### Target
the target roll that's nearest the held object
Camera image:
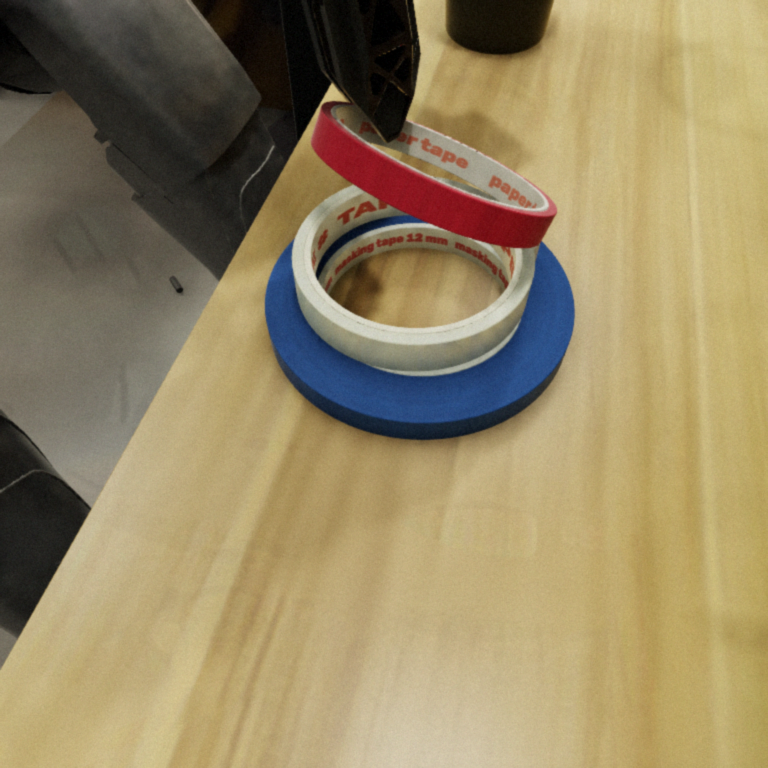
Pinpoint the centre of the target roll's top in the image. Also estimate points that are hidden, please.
[416, 249]
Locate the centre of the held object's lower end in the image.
[428, 187]
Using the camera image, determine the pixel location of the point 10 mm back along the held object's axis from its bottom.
[440, 159]
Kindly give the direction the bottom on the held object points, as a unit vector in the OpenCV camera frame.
[-0.37, 0.78, 0.50]
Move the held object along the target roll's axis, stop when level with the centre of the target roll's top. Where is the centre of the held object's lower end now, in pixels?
[425, 238]
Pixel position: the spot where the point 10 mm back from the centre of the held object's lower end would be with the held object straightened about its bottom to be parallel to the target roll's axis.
[430, 162]
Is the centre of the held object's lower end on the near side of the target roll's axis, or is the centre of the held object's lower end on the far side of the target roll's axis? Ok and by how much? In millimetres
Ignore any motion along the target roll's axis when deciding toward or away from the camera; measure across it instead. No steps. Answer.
far side, 5.8 mm
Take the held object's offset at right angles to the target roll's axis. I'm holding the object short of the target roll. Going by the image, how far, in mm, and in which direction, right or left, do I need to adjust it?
3.0 mm, left
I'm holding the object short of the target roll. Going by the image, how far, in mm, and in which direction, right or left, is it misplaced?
3.0 mm, right
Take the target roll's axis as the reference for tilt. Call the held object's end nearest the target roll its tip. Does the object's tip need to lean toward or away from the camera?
It needs to lean away from the camera.
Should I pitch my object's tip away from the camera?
Yes.
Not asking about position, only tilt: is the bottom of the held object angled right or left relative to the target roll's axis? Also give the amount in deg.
left, 20 degrees
